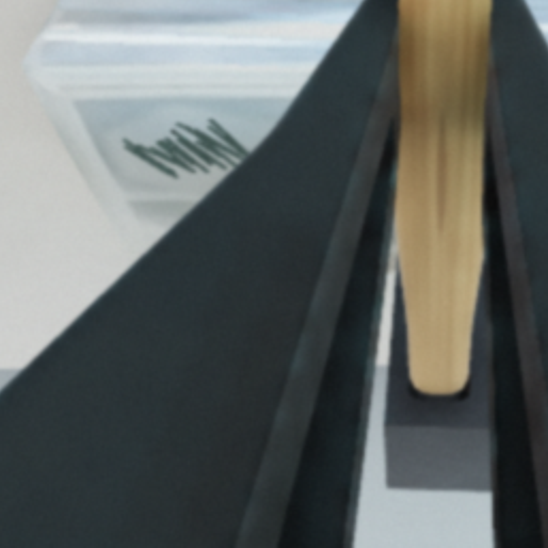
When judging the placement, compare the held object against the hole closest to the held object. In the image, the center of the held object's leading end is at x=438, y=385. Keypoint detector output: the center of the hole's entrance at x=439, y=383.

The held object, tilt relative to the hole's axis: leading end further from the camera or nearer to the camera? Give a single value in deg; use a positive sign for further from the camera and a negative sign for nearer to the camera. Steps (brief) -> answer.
Leading end at x=438, y=385
50 mm back along its center line: x=441, y=250
If it were straight, that would be at x=446, y=256
The difference has a component of 6.6 px further from the camera
At about 7.45 px/mm, that's 6.6 / 7.45 = 0.9 mm
Its tail end leans asin(0.9 / 50) = 1° that way, so its leading end points nearer to the camera
So: -1
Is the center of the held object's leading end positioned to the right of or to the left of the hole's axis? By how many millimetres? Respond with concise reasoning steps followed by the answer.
Leading end at x=438, y=385, hole at x=439, y=383
Gap along the axis ≈ 5.9 mm
Pushed straight in, it lands at x=438, y=398
Its miss has a component of 1.0 px to the left
Scale that way ≈ 5.52 px/mm
Offset = 1.0 / 5.52 = 0.2 mm
So: 0.2 mm left
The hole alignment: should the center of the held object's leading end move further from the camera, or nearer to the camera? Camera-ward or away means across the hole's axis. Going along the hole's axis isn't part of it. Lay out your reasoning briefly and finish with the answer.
Leading end at x=438, y=385, hole at x=439, y=383
Gap along the axis ≈ 5.9 mm
Pushed straight in, it lands at x=438, y=398
Its miss has a component of 14.8 px nearer to the camera
Scale that way ≈ 6.58 px/mm
Offset = 14.8 / 6.58 = 2.2 mm
So: Further
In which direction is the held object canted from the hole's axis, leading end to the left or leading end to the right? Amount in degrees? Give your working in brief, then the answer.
Leading end at x=438, y=385
50 mm back along its center line: x=441, y=250
If it were straight, that would be at x=446, y=256
The difference has a component of 5.3 px to the left
At about 6.97 px/mm, that's 5.3 / 6.97 = 0.8 mm
Its tail end leans asin(0.8 / 50) = 1° that way, so its leading end points to the right
So: 1 deg right
